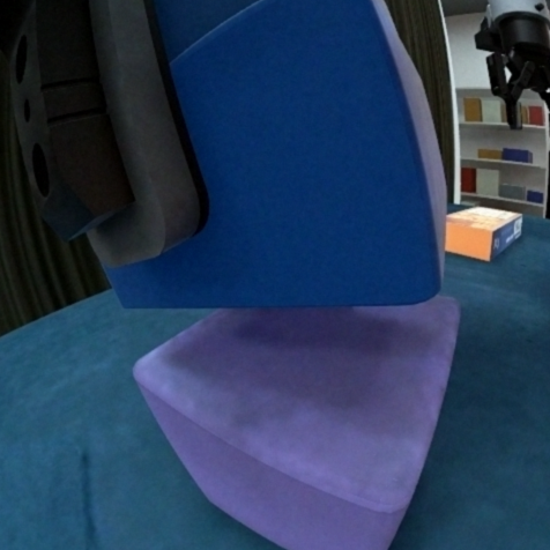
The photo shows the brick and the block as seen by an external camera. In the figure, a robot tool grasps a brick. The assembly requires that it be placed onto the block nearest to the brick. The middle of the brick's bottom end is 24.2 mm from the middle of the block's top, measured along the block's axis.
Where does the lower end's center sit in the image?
(299, 234)
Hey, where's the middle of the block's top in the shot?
(309, 329)
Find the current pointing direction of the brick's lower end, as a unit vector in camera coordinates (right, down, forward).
[0.27, 0.87, 0.41]
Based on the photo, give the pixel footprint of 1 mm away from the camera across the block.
2.1
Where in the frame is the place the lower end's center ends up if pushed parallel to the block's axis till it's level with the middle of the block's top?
(308, 327)
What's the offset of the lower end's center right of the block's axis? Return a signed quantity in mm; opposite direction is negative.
0
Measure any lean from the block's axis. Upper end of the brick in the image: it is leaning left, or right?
left
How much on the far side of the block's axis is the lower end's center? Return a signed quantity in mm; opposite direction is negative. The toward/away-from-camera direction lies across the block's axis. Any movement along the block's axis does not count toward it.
1
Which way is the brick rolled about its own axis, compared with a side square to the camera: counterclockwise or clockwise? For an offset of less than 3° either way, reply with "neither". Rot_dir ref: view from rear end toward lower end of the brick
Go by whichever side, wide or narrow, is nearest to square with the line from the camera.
Clockwise
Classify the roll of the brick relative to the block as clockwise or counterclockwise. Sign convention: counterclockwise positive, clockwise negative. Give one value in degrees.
4
